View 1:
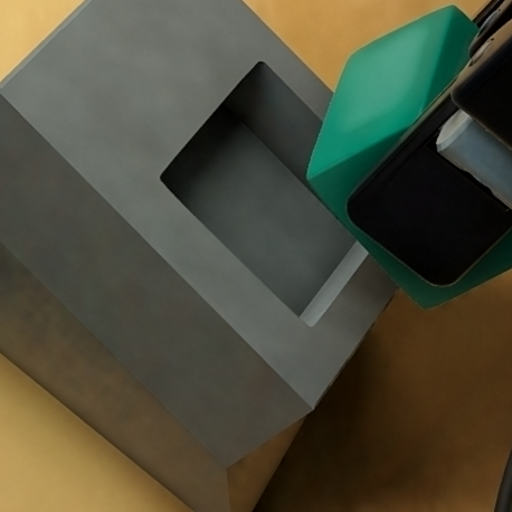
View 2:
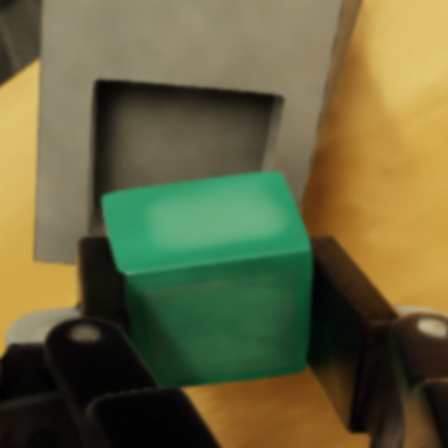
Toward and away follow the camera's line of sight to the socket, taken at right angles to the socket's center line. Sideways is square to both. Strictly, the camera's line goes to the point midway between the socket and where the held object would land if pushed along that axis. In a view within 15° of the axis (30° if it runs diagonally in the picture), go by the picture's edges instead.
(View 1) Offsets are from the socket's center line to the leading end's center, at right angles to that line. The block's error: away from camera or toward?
Away from the camera.
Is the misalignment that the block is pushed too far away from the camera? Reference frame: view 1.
Yes
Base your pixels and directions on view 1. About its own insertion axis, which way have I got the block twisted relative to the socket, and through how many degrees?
Counterclockwise, through 10 degrees.
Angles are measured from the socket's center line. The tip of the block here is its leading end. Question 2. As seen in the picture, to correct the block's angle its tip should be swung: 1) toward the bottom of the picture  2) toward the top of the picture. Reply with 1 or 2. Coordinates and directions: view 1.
1
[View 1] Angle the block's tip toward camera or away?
away
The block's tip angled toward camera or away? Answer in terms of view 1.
toward
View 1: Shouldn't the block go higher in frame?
Yes
